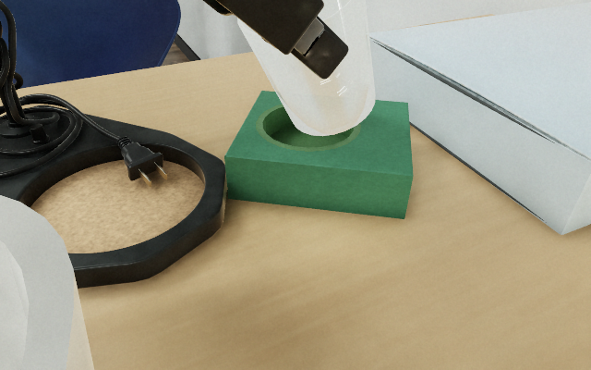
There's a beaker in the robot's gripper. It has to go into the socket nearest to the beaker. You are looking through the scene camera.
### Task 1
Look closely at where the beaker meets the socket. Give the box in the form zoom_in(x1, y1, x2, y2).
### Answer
zoom_in(190, 0, 450, 260)
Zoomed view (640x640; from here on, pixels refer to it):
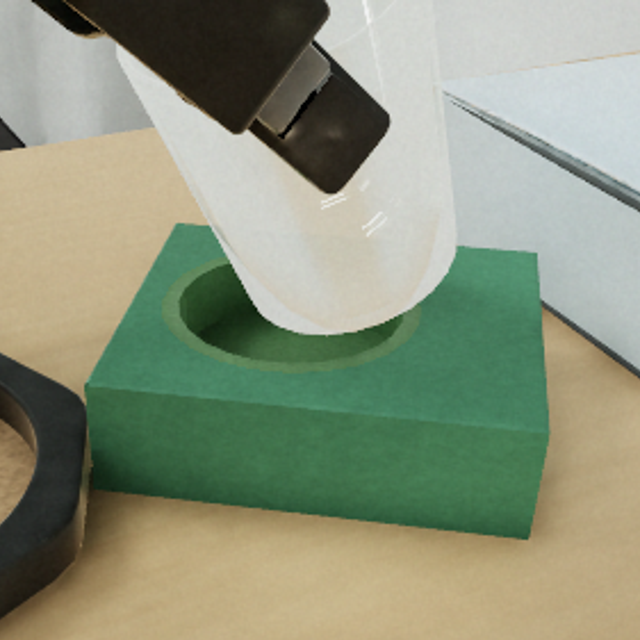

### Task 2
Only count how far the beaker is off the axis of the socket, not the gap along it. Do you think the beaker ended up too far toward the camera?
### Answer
Yes

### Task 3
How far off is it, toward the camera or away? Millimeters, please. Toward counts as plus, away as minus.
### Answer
+4.5 mm

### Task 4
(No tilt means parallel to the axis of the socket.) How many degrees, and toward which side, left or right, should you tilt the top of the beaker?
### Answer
17.1 degrees, right

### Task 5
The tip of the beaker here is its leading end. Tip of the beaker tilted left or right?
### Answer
Right

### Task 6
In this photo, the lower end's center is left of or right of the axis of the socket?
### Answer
right

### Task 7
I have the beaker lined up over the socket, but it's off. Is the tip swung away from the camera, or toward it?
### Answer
Away from the camera.

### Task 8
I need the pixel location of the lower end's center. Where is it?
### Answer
(350, 258)

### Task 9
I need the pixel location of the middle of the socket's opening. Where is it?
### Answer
(291, 304)

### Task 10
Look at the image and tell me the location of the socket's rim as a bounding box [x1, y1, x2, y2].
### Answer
[178, 255, 404, 363]

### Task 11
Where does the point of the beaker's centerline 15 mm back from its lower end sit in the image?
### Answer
(337, 216)

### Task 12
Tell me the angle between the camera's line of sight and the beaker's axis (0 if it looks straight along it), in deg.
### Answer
51.7°

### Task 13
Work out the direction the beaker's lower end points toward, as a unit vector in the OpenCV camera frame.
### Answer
[0.30, 0.63, 0.72]

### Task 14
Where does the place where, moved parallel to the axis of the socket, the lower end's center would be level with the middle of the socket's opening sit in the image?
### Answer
(346, 314)
